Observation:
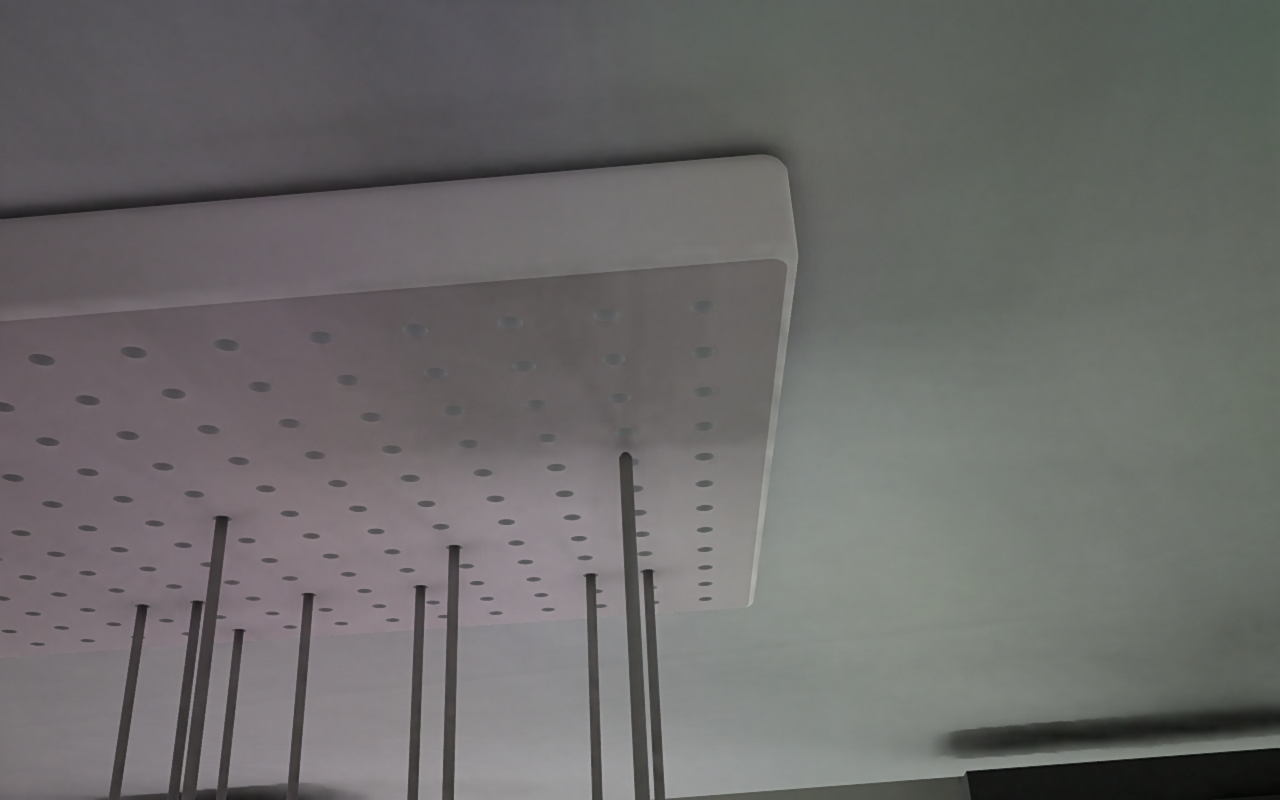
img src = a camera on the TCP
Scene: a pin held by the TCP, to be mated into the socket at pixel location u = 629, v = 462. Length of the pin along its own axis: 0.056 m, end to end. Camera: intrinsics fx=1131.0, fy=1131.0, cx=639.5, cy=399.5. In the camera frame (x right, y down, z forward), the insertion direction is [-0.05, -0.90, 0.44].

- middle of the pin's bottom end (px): (625, 453)
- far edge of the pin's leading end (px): (625, 455)
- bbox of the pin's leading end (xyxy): [618, 450, 631, 455]
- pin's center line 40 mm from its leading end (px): (641, 776)
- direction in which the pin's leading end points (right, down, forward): [-0.05, -0.89, 0.45]
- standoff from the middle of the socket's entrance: 1 mm
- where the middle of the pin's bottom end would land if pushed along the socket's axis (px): (625, 447)
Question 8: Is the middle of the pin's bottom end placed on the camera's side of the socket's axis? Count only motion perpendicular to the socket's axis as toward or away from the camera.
yes
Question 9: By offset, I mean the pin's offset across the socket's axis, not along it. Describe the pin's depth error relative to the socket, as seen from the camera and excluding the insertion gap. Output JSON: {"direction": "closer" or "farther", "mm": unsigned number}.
{"direction": "closer", "mm": 5}
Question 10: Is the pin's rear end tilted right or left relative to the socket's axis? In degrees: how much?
0°
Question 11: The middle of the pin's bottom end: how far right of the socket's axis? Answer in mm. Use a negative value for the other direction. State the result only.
-1
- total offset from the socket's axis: 5 mm
